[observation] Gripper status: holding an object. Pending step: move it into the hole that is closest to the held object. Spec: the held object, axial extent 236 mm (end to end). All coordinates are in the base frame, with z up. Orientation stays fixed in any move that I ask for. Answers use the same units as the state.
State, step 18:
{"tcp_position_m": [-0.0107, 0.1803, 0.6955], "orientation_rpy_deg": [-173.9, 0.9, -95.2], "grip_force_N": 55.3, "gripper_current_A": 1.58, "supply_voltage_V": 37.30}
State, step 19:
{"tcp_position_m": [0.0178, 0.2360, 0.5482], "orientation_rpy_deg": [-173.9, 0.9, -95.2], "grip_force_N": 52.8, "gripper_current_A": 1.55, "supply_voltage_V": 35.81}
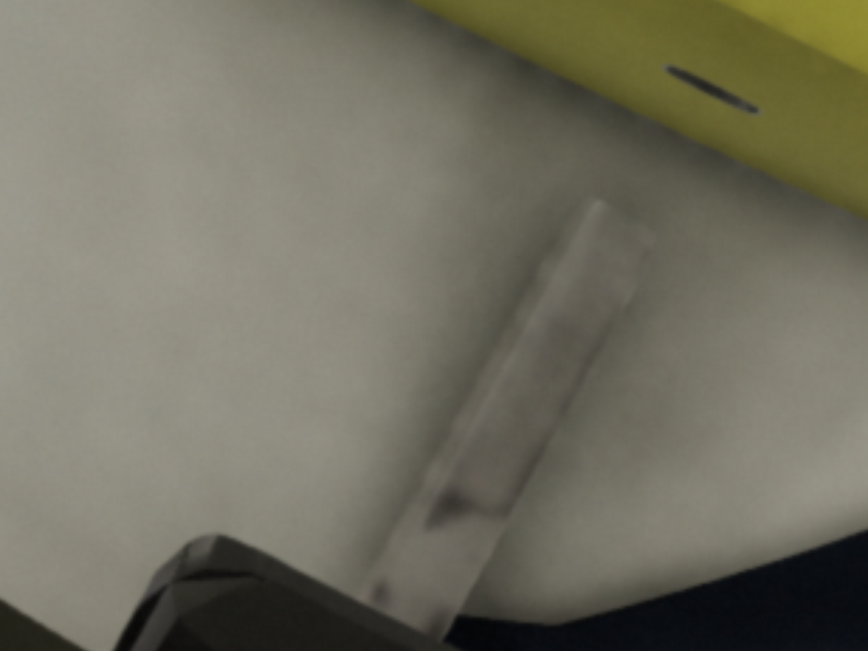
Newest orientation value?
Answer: [-173.9, 0.9, -95.2]

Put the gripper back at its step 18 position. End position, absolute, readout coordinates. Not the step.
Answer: [-0.0107, 0.1803, 0.6955]
